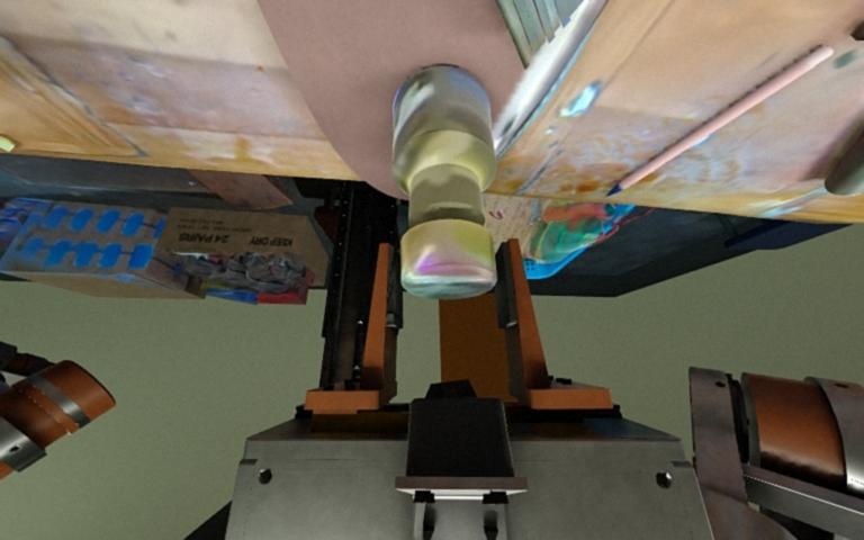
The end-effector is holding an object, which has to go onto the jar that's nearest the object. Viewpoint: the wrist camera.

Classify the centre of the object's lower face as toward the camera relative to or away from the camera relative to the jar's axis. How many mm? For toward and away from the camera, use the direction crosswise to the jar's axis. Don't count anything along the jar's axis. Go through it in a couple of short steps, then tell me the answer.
Leading end at x=446, y=245, jar at x=446, y=224
Gap along the axis ≈ 9.1 mm
Pushed straight on, it lands at x=446, y=229
Its miss has a component of 5.4 px away from the camera
Scale that way ≈ 1.01 px/mm
Offset = 5.4 / 1.01 = 5.3 mm
Answer: Away, 5.3 mm
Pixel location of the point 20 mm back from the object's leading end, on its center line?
x=448, y=282
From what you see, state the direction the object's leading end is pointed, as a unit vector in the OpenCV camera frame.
[-0.01, -0.93, 0.37]
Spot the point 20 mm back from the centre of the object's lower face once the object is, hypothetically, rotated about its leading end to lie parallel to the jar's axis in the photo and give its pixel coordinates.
x=448, y=282
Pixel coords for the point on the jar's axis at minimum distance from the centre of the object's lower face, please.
x=447, y=240
